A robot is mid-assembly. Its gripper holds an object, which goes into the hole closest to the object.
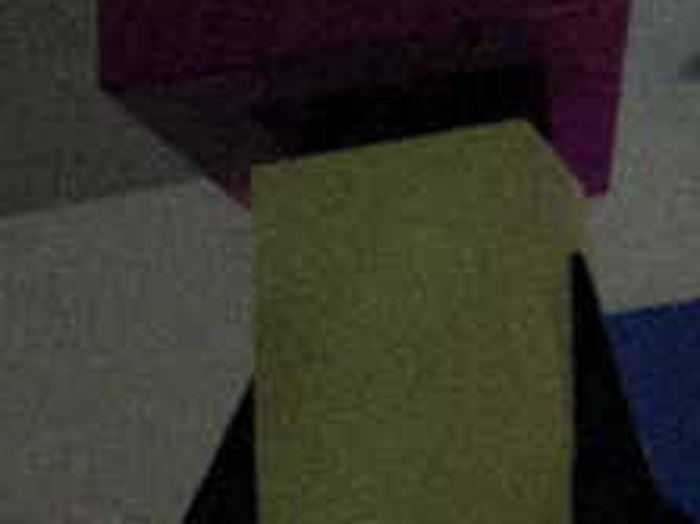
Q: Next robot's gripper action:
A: Tilt the object's rear end 3.1° right, pivoting on its leading end. Turn it 10.9° clockwise, as seen from its rear end. Move the object 0.8 mm left and 2.4 mm towards the camera. Then push it straight in.
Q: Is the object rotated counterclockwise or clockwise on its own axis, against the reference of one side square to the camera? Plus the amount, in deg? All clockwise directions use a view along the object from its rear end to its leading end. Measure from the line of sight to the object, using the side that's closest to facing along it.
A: 16.4° counterclockwise
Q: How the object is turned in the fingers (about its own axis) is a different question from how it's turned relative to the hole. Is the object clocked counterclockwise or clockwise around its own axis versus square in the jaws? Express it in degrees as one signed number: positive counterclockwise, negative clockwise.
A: 0.3
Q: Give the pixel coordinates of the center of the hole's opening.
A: (414, 126)
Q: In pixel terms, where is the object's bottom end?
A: (428, 175)
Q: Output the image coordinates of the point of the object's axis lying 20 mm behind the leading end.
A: (445, 354)
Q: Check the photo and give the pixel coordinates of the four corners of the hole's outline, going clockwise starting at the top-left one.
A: (246, 108), (546, 55), (552, 141), (310, 182)
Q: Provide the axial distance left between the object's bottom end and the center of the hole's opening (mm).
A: 5.5
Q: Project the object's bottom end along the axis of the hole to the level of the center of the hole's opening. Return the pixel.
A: (422, 131)
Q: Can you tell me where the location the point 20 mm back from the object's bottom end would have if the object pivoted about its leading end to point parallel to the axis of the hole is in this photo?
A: (454, 353)
